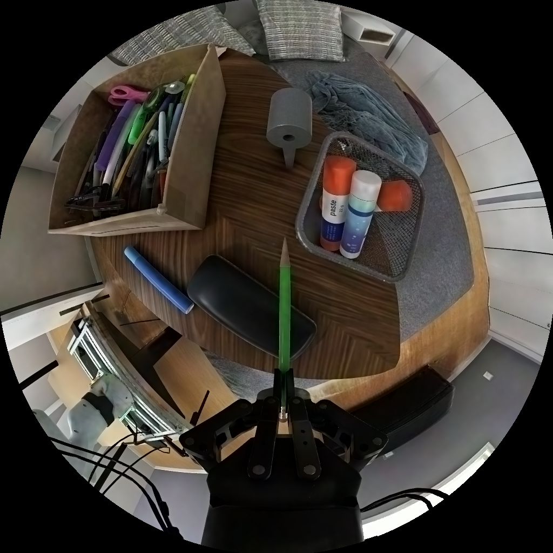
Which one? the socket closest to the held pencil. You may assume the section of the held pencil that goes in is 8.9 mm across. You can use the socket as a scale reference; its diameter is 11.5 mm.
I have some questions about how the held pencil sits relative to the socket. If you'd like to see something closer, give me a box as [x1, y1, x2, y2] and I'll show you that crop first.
[230, 80, 420, 270]
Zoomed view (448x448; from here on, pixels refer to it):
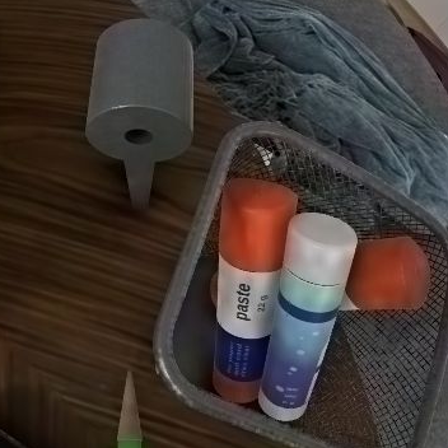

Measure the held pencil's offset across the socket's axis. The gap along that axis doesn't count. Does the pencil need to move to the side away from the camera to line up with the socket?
No

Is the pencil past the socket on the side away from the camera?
Yes

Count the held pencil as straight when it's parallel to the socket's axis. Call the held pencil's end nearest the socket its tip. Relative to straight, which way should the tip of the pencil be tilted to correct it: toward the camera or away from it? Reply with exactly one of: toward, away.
toward

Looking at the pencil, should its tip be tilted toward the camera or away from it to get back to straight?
toward

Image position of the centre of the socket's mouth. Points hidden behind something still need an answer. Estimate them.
(138, 136)

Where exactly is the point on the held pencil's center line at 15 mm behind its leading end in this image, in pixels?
(129, 412)

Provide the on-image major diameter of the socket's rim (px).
29

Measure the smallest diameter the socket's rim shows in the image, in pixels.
15

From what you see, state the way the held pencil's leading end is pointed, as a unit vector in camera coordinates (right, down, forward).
[0.00, -1.00, 0.00]

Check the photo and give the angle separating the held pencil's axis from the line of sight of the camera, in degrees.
78

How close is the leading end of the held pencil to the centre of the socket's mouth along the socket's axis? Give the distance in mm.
95.7 mm

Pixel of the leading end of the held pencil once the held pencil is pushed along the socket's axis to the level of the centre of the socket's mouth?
(145, 142)

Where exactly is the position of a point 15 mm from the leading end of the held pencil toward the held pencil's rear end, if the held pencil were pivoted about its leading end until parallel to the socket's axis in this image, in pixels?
(126, 412)
